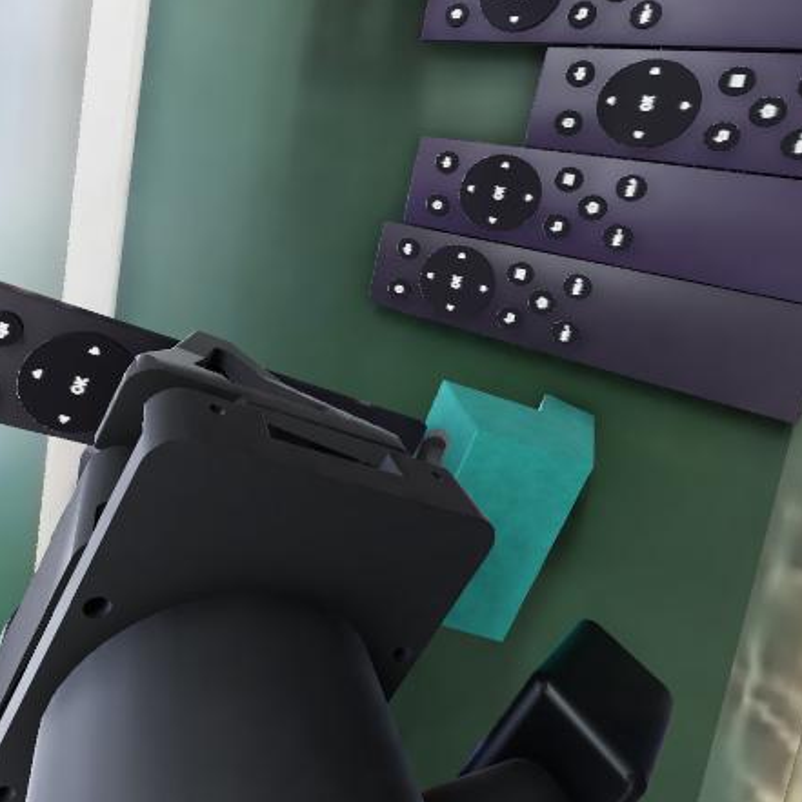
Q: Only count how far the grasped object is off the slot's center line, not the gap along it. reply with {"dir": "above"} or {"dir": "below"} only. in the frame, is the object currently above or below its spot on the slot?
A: {"dir": "above"}
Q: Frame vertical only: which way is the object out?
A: Toward the top
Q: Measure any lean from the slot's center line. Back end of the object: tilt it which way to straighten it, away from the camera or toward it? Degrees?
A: Away from the camera, 17°
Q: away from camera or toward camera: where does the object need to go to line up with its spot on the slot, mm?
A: toward camera, 4 mm
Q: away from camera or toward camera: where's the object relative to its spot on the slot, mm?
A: away from camera, 4 mm
